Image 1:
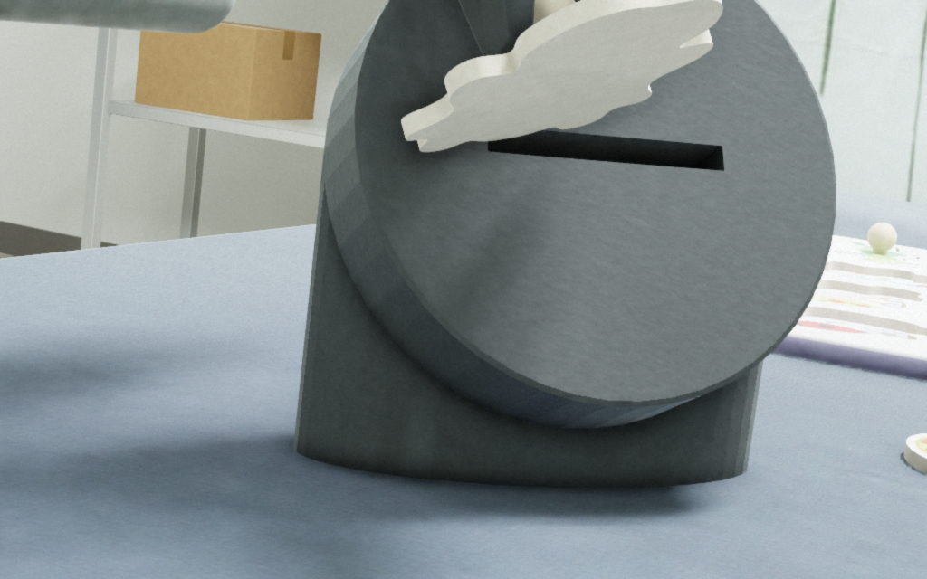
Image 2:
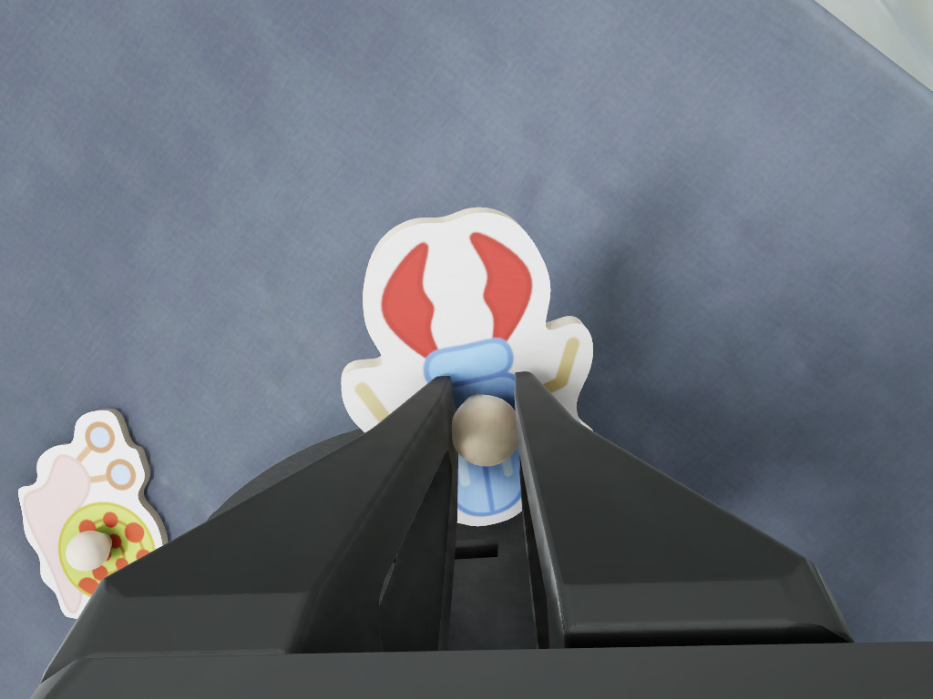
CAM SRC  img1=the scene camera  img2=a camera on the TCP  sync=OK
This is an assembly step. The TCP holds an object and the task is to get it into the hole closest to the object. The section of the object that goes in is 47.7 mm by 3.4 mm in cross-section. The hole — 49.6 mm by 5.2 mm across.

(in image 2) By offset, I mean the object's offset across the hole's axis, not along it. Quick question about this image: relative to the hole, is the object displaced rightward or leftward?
It's displaced rightward.
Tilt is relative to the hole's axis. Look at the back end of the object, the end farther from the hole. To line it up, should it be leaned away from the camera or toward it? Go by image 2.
Toward it
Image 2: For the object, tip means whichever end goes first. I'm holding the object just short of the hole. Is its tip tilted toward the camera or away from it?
Toward the camera.
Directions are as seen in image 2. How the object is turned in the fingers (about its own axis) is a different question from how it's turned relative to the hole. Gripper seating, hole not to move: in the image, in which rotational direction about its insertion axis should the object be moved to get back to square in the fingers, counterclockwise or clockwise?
Clockwise
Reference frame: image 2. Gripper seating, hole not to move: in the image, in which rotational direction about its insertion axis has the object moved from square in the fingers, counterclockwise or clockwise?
Counterclockwise
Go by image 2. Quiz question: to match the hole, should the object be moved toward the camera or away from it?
Away from it
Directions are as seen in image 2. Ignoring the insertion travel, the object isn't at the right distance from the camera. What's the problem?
It's too close to the camera.
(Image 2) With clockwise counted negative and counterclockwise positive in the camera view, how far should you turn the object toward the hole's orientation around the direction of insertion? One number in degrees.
-14°
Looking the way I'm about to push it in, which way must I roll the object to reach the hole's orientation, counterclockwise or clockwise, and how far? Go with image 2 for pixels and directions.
Clockwise, 14°.
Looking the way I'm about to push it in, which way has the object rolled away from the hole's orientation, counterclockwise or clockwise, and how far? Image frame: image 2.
Counterclockwise, 14°.
